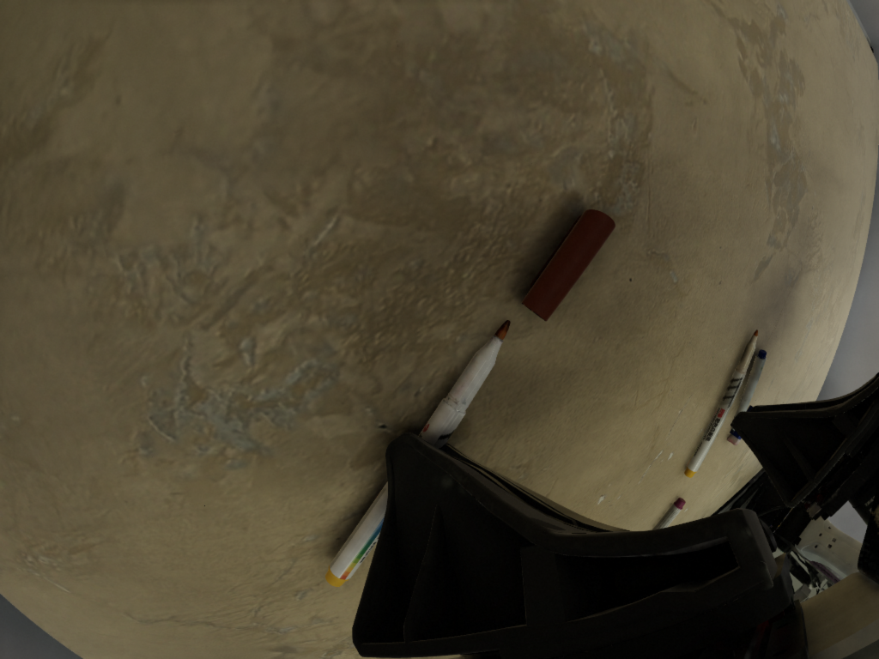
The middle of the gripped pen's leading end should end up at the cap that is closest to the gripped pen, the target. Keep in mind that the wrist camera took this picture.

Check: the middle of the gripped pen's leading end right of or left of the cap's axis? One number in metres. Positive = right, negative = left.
-0.0051
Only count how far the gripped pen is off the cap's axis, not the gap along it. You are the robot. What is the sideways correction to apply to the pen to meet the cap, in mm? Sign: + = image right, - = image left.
+5.1 mm
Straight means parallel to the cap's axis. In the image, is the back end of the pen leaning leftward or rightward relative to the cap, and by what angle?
Rightward, 4.9°
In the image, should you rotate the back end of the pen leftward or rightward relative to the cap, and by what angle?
Leftward, 4.9°
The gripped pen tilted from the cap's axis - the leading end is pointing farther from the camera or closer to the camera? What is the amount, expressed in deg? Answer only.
Farther, 4.1°
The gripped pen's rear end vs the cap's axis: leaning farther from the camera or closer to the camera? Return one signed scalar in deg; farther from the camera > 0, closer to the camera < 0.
-4.1
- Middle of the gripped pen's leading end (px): x=509, y=320
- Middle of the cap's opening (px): x=533, y=312
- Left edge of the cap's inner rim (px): x=522, y=303
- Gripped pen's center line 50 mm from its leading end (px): x=434, y=435
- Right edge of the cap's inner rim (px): x=544, y=320
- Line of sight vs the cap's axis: 88.6°
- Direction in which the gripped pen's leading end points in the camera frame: [0.53, -0.85, -0.07]
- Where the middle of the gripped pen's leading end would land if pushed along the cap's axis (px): x=521, y=303
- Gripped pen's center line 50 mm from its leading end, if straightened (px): x=427, y=426
